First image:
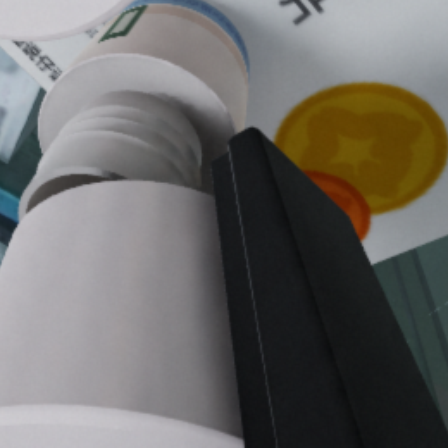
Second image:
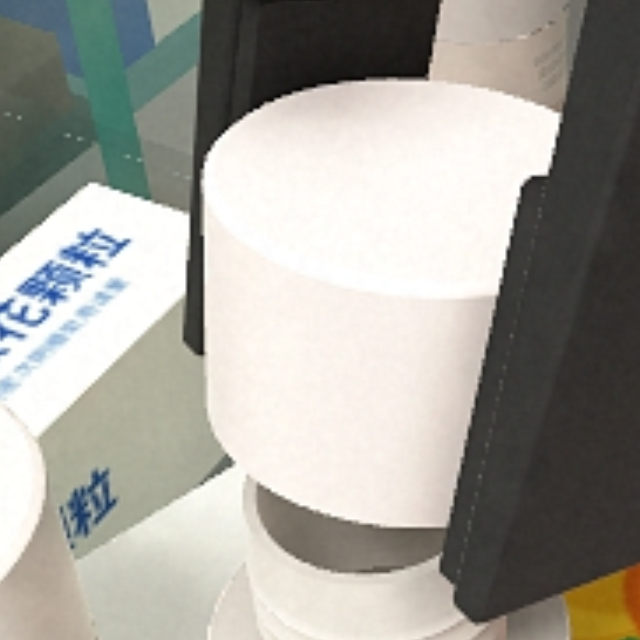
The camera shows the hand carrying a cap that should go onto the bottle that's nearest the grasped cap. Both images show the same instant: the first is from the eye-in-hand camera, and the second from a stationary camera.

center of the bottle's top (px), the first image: (97, 236)
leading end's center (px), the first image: (146, 278)
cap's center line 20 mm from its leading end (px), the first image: (128, 432)
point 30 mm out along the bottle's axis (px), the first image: (5, 445)
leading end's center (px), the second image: (405, 400)
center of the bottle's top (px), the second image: (371, 485)
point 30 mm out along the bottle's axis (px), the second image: (345, 248)
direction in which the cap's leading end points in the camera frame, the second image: [-0.07, 0.80, 0.59]
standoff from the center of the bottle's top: 3.8 mm
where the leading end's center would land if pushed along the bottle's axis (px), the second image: (407, 426)
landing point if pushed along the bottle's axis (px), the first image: (151, 259)
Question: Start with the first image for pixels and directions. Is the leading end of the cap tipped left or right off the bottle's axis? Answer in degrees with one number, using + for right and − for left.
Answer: -9
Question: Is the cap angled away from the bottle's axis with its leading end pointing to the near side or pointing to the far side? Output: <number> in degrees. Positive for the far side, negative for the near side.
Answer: -4
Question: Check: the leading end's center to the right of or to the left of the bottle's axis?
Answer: right
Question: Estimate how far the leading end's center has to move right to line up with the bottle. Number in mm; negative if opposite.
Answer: -9.0
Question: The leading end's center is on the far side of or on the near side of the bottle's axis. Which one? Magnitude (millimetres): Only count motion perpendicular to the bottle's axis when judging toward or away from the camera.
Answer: far side, 0.5 mm
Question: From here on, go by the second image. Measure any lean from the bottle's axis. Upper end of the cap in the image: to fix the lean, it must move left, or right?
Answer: left
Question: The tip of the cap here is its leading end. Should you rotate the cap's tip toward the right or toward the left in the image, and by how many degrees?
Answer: Toward the right, 7°
